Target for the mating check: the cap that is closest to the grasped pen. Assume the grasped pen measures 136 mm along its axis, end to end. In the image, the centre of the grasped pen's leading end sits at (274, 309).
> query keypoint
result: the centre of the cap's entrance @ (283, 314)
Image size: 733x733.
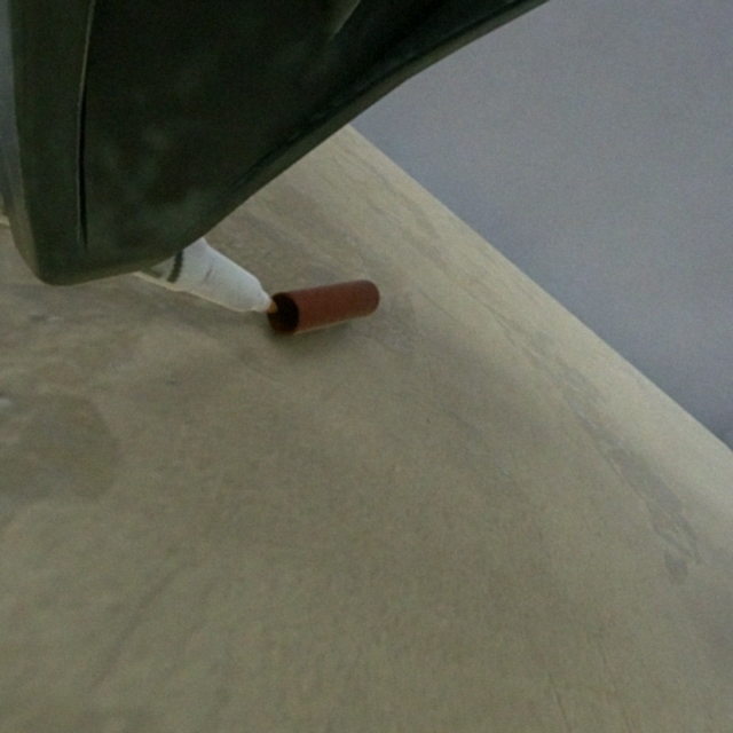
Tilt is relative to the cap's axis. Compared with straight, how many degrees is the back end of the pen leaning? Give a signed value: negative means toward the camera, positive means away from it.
-19°

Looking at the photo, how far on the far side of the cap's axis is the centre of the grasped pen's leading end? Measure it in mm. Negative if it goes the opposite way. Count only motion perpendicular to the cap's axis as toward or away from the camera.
-0.9

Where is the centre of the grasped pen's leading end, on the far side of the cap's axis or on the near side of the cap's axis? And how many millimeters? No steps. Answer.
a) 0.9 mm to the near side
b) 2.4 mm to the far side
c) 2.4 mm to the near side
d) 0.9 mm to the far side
a

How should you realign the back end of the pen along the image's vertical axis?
Tilt it down

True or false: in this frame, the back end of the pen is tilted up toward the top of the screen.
True

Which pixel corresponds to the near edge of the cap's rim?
(298, 311)

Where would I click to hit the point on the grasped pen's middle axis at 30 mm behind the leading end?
(204, 272)

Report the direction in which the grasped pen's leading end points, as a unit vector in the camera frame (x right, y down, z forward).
[0.21, 0.09, 0.97]

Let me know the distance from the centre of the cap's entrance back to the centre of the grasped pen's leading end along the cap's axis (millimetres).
3.7 mm

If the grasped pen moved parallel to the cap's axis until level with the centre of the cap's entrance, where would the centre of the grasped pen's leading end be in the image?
(284, 307)

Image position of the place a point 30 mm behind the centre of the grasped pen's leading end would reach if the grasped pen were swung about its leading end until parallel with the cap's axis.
(167, 329)
